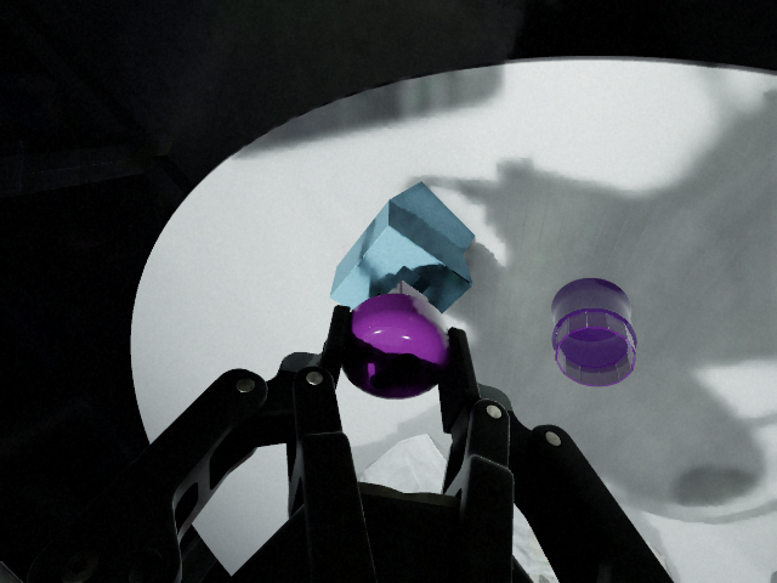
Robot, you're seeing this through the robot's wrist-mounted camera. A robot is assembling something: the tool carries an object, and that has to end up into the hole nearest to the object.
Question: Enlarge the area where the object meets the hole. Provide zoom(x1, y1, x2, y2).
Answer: zoom(300, 200, 530, 430)
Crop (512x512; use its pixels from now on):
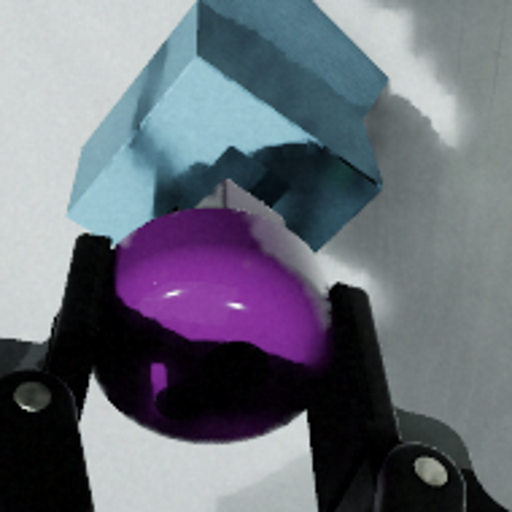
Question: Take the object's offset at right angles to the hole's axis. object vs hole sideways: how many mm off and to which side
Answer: 2.4 mm, left
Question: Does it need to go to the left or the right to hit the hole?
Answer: right
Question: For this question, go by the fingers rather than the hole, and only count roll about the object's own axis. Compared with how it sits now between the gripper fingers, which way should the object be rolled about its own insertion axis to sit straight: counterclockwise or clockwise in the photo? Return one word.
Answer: counterclockwise
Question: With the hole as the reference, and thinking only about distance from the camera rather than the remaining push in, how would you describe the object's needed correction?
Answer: Further from the camera
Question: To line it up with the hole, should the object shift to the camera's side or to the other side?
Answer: the other side
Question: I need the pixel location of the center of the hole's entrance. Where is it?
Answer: (221, 208)
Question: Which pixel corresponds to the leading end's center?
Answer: (211, 239)
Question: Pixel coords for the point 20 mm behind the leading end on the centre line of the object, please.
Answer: (211, 302)
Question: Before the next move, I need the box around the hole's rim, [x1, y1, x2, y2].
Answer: [153, 143, 292, 267]
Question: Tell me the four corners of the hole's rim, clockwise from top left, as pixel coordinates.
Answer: (230, 143), (292, 185), (213, 267), (153, 231)
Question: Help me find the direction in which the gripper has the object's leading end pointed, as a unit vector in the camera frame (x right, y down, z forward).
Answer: [0.02, -0.56, 0.83]
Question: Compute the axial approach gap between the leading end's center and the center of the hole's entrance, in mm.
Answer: 26.4 mm
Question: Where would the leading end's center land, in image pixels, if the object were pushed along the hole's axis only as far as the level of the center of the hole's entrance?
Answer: (211, 172)
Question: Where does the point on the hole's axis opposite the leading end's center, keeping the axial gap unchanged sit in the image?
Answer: (223, 277)
